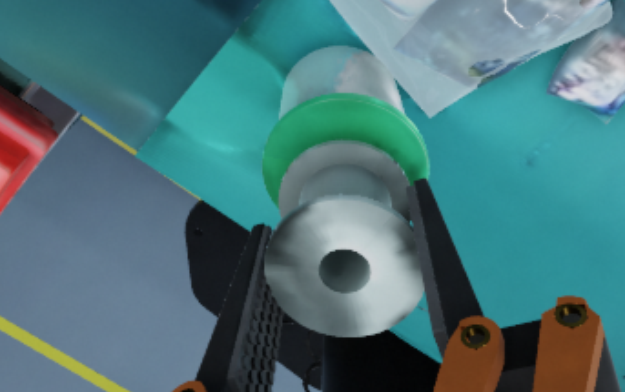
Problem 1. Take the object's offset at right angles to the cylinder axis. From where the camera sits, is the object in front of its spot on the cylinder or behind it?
behind
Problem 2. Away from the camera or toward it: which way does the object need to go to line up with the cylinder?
toward
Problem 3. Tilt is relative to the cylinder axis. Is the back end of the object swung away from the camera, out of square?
No
